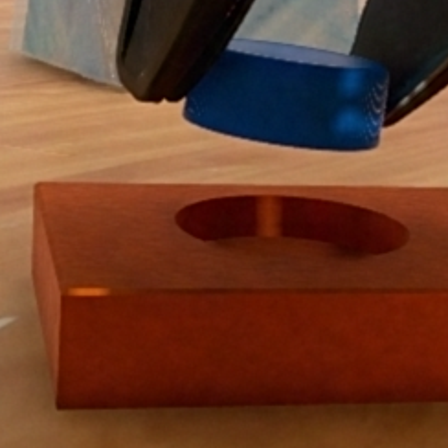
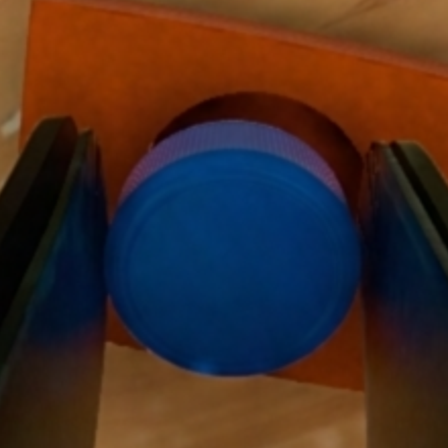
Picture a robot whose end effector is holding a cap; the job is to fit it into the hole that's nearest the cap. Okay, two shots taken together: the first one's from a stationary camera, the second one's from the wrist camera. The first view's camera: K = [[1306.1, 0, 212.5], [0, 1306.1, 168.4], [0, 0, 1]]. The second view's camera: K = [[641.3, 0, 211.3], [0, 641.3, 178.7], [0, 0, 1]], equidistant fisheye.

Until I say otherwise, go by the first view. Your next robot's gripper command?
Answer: Tilt the cap's rear end 4 degrees left and 2 degrees closer to the camera, pivoting on its leading end. Shift the cap 3 mm right. Then guide it straight in.
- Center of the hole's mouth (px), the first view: (292, 224)
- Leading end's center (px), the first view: (280, 129)
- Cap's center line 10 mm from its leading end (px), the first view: (290, 65)
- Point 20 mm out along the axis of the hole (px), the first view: (301, 96)
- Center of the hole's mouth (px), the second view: (252, 209)
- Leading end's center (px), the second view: (232, 234)
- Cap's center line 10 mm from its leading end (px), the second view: (232, 271)
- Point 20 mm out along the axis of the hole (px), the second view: (243, 274)
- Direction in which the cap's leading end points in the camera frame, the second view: [0.03, -0.35, 0.93]
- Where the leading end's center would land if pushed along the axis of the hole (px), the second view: (240, 192)
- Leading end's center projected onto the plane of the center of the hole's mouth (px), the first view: (273, 220)
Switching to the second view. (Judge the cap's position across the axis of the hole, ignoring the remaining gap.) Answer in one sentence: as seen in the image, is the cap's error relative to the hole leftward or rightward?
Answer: Its error is leftward.
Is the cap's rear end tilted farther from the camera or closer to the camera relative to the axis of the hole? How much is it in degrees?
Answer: Closer, 1 degree
